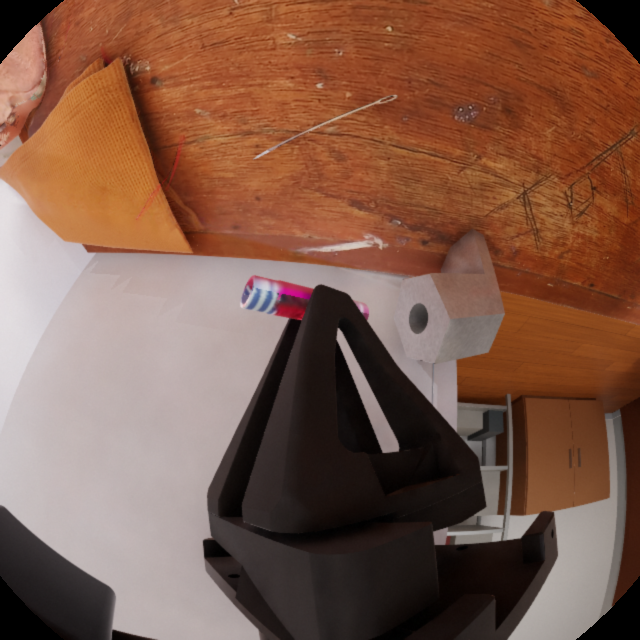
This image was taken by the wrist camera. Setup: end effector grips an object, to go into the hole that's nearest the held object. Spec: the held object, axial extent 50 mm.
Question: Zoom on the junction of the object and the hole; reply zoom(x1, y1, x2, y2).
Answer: zoom(220, 180, 450, 410)
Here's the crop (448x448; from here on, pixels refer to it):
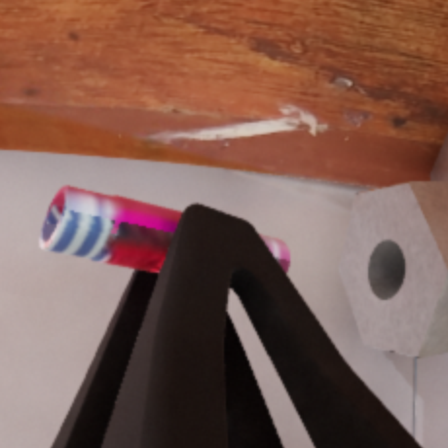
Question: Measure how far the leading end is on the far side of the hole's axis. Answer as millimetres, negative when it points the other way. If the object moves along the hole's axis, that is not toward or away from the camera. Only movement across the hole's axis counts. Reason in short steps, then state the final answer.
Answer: Leading end at [271, 264], hole at [385, 270]
Gap along the axis ≈ 29.8 mm
Pushed straight in, it lands at [383, 256]
Its miss has a component of 1.3 px to the far side
Scale that way ≈ 2.39 px/mm
Offset = 1.3 / 2.39 = 0.5 mm
So: 0.5
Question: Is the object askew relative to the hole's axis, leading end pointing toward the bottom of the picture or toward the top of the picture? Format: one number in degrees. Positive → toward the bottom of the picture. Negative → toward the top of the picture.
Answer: 12
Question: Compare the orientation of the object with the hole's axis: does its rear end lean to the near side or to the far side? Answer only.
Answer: Near side
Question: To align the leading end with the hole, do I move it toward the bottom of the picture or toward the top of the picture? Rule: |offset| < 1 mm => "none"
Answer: Down
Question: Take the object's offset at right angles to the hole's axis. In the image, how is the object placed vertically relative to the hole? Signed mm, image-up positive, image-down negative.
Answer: +3.3 mm
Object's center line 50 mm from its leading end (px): [51, 216]
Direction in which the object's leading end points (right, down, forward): [0.82, 0.16, 0.55]
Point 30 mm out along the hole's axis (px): [273, 279]
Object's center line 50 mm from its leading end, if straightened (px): [35, 282]
